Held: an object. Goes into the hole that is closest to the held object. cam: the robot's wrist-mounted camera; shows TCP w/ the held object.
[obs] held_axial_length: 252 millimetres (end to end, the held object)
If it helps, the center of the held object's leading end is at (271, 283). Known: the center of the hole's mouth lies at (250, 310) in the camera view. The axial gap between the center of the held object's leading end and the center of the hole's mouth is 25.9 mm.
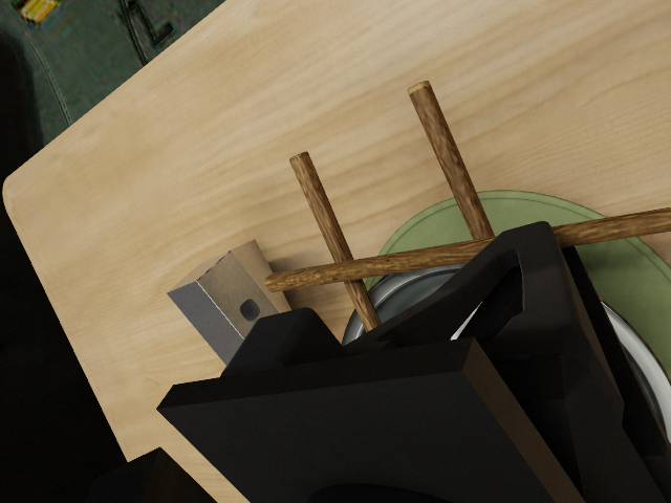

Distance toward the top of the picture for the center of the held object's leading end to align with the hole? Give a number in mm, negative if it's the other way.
-9

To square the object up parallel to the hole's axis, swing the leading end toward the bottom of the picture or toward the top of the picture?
down

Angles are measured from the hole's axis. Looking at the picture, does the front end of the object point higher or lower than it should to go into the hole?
higher

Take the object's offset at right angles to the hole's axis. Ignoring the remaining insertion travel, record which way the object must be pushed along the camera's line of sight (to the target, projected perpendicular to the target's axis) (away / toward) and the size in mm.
Away, 1 mm

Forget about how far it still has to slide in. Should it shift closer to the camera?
No

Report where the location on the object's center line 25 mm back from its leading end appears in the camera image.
(307, 277)

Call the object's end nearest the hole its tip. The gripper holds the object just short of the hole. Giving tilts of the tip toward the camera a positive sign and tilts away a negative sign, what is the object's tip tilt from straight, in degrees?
+3°

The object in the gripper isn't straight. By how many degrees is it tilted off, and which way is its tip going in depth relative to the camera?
3°, tip toward the camera

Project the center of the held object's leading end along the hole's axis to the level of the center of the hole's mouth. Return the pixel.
(242, 292)

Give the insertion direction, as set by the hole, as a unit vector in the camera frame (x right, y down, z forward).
[-0.59, 0.21, 0.78]

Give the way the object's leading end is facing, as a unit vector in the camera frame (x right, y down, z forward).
[-0.66, 0.13, 0.74]
